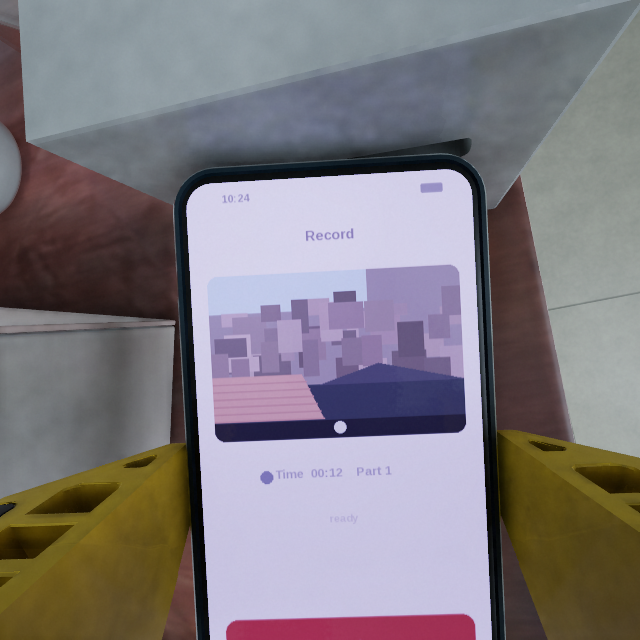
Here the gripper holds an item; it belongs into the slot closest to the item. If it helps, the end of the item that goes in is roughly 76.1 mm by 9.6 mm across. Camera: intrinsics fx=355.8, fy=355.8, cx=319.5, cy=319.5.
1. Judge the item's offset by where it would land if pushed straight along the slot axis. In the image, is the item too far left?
No
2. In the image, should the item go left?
Yes
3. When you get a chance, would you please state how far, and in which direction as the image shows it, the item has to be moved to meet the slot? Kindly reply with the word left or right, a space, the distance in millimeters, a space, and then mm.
left 2 mm
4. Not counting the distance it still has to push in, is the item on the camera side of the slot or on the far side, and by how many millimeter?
On the camera side, 9 mm.
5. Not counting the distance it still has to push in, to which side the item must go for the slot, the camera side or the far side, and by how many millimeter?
To the far side, 9 mm.
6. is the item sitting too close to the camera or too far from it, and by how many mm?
too close to the camera, 9 mm
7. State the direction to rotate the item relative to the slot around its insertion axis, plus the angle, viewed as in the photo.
counterclockwise, 14.2°
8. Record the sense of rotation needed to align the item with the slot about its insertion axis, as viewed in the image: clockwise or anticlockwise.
anticlockwise
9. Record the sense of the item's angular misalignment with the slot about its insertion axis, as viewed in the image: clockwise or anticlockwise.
clockwise
